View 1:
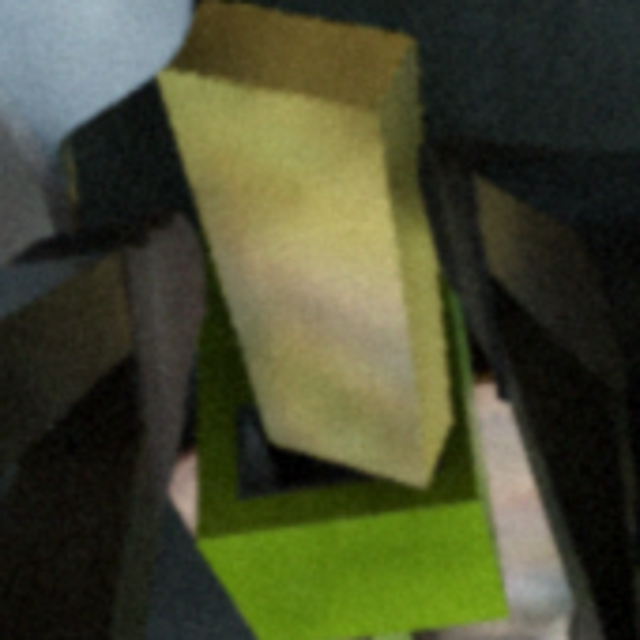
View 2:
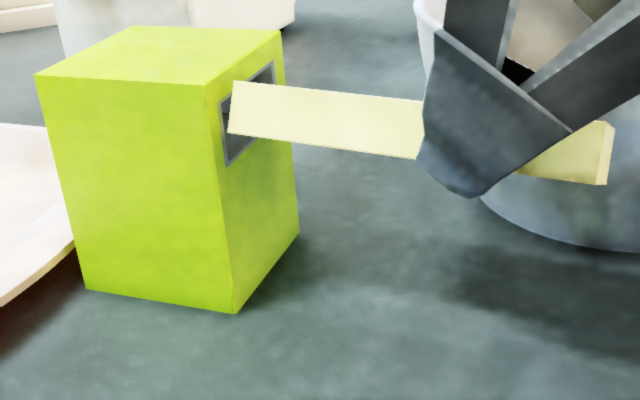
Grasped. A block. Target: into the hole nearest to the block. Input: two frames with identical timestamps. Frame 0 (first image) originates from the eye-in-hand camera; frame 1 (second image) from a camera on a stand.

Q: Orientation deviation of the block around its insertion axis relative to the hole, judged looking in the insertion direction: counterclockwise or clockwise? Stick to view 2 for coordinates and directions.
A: clockwise
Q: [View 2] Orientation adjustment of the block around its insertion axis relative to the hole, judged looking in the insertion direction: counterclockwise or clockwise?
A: counterclockwise
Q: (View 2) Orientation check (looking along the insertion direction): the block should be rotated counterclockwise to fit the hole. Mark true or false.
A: True
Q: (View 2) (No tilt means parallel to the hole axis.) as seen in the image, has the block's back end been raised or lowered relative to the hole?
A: it's been lowered.
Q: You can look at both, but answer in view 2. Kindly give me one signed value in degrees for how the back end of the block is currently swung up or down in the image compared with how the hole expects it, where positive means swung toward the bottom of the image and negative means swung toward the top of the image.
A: +3°
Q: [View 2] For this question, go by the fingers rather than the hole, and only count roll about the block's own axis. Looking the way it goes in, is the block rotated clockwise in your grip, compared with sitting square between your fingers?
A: Yes
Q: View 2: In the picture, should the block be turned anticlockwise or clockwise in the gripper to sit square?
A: anticlockwise
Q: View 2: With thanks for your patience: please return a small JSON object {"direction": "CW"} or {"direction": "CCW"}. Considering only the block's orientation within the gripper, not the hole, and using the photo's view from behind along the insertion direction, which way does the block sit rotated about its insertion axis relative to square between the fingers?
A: {"direction": "CW"}
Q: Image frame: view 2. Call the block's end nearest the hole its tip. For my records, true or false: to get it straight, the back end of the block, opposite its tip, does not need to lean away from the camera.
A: False
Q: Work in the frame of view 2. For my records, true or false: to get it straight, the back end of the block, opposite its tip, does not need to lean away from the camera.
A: False
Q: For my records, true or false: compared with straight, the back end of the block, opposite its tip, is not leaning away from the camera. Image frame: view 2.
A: True
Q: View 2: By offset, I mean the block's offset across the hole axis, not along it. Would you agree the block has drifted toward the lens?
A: Yes
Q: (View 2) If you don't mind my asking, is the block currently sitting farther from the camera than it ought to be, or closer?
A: closer
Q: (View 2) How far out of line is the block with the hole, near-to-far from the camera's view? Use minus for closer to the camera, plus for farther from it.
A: -4.6 mm
